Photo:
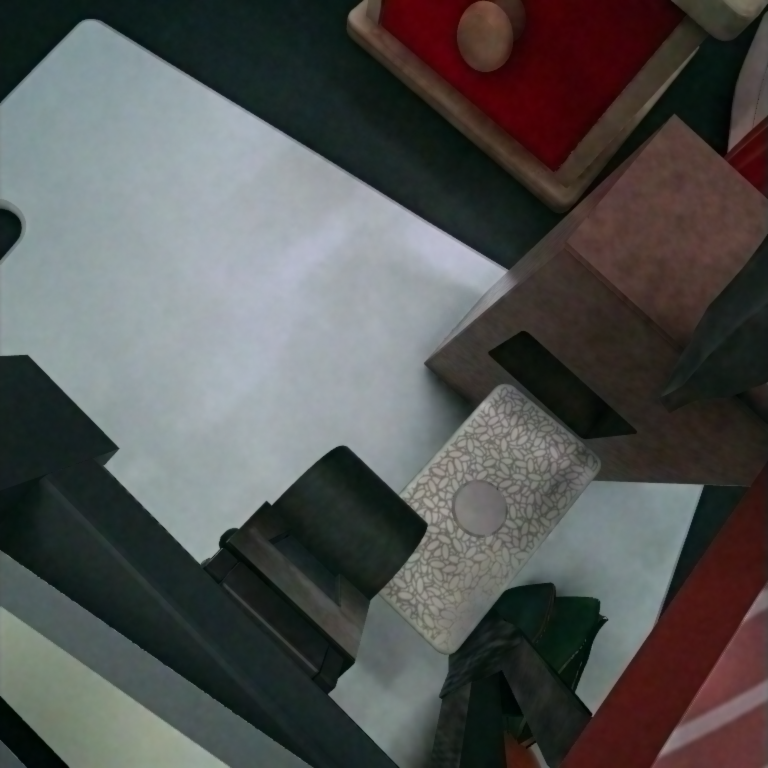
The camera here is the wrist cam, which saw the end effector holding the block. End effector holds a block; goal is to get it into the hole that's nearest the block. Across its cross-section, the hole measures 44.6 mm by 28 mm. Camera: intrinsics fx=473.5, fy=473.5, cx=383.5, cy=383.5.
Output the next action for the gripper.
Roll the block 10.5° clockwise, as seen from its back end. Move the block 3.3 mm to the left and 9.8 mm nearer to the camera. Then push it straight in.

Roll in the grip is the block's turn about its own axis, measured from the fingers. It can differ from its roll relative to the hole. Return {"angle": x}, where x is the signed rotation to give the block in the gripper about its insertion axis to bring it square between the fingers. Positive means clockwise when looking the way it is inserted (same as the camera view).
{"angle": 10.6}

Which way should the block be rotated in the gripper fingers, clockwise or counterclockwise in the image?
Clockwise

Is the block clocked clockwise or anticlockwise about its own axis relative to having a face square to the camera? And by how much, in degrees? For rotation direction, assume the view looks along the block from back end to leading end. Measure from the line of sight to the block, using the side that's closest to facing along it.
clockwise, 7.9°

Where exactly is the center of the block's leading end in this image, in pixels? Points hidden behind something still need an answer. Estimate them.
(542, 426)

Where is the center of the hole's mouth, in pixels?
(556, 389)

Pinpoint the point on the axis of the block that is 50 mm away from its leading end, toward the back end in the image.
(444, 546)

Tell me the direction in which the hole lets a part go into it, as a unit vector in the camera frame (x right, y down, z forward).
[0.64, -0.72, 0.25]

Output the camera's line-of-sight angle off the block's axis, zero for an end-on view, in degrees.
68.2°

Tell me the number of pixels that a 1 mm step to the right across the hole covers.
3.3

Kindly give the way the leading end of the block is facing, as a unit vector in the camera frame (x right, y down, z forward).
[0.67, -0.71, 0.23]

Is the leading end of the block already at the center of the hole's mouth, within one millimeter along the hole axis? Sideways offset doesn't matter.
no

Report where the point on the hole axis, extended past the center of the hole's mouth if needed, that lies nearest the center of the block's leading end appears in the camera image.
(540, 410)

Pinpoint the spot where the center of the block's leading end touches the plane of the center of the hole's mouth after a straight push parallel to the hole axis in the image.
(557, 406)

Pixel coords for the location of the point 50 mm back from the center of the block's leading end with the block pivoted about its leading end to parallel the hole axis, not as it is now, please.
(448, 550)

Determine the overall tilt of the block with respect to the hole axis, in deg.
2.0°
